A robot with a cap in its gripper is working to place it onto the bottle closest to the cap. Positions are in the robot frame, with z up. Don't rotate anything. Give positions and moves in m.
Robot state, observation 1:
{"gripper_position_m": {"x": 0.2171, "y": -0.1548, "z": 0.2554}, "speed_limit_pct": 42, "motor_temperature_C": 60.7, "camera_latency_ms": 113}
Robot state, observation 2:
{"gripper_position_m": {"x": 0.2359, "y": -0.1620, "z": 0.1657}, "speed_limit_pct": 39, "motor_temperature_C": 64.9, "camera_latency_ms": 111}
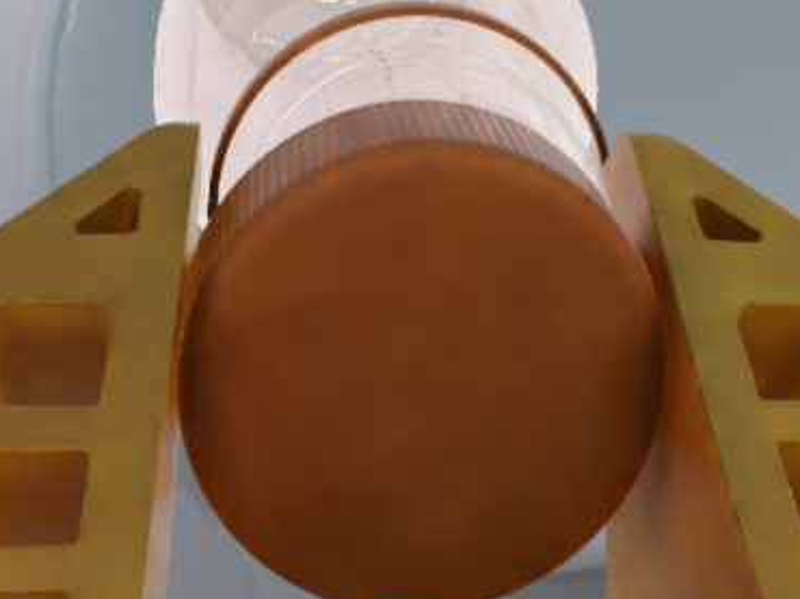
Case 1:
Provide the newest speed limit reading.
39%

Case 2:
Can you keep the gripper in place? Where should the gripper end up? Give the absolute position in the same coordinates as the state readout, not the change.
{"x": 0.2359, "y": -0.1620, "z": 0.1657}
